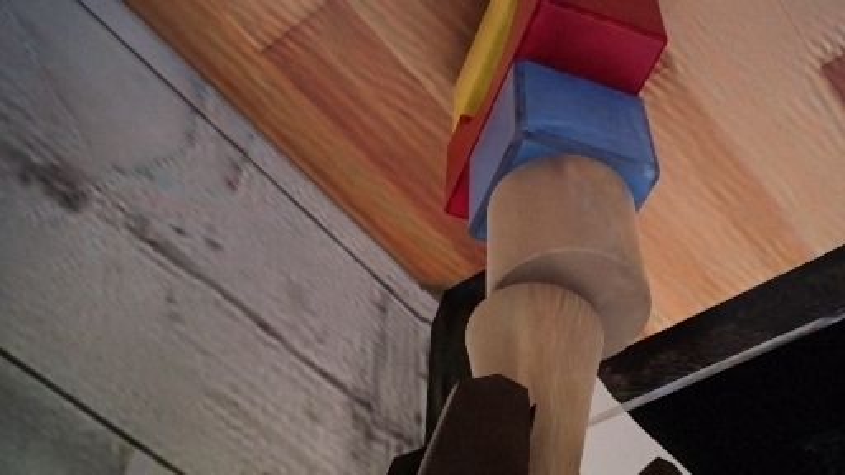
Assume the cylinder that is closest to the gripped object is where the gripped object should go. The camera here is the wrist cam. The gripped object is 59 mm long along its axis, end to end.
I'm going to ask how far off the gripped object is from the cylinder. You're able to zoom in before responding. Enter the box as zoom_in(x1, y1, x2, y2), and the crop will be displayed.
zoom_in(350, 105, 720, 475)
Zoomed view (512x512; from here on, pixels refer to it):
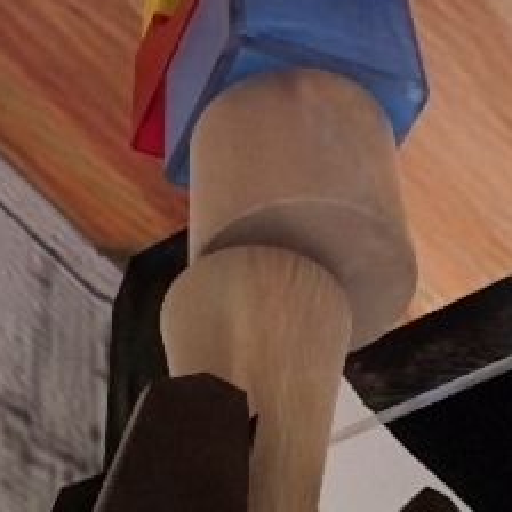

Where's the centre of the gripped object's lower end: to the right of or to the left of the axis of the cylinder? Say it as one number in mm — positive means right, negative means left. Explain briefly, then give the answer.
Leading end at (255, 321), cylinder at (303, 286)
Gap along the axis ≈ 3.3 mm
Pushed straight on, it lands at (254, 303)
Its miss has a component of 49.7 px left
Scale that way ≈ 7.76 px/mm
Offset = 49.7 / 7.76 = 6.4 mm
=> -6.4

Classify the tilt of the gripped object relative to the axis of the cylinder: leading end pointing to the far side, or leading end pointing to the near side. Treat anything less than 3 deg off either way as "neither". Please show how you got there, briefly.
If it were straight, the gripped object would be seen about 45° from end-on
It's seen about 37° from end-on
Its tail end leans 45 - 37 = 8° to the near side, so its leading end points to the far side
=> Far side

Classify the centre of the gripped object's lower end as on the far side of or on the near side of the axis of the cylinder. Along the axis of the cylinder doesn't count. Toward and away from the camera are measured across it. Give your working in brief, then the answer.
Leading end at (255, 321), cylinder at (303, 286)
Gap along the axis ≈ 3.3 mm
Pushed straight on, it lands at (254, 303)
Its miss has a component of 14.2 px to the far side
Scale that way ≈ 5.55 px/mm
Offset = 14.2 / 5.55 = 2.6 mm
=> Far side

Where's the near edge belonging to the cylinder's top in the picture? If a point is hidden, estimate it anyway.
(298, 198)

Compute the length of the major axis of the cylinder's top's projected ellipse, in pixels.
231 px

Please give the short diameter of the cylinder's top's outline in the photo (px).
164 px

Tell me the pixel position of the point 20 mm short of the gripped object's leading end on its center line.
(255, 426)

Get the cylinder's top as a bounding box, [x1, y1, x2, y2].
[188, 199, 419, 364]

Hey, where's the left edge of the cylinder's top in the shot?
(188, 292)

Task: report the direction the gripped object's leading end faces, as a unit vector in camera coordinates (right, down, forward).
[0.09, -0.53, 0.85]

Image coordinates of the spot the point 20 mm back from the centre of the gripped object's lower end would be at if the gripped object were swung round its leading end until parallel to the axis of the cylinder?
(261, 442)

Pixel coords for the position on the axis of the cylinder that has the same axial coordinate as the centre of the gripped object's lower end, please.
(304, 304)
